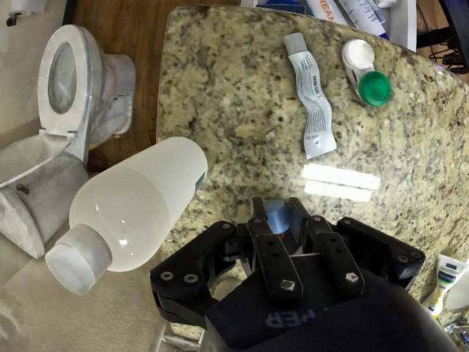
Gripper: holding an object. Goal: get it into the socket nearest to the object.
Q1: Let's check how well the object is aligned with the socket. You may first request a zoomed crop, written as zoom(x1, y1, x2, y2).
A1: zoom(220, 180, 320, 280)
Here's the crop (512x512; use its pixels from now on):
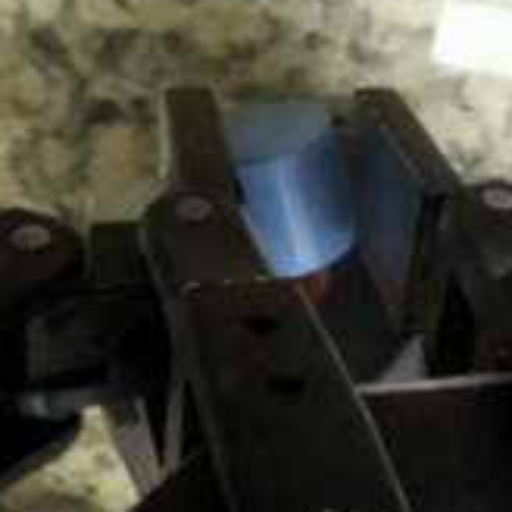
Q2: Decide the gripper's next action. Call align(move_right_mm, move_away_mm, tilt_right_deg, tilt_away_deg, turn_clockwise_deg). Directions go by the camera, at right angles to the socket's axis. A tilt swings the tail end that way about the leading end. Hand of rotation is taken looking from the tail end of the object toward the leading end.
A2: align(-7.0, 2.9, 0, -3, 0)
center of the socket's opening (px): [260, 288]
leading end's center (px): [294, 241]
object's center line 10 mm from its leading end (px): [280, 186]
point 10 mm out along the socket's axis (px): [247, 238]
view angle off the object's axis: 60 degrees
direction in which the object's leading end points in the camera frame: [0.29, 0.92, 0.24]
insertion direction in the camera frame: [0.29, 0.91, 0.30]
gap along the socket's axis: 9 mm
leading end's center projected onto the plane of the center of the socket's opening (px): [305, 286]
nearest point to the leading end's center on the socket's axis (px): [248, 243]
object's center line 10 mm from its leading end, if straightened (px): [281, 188]
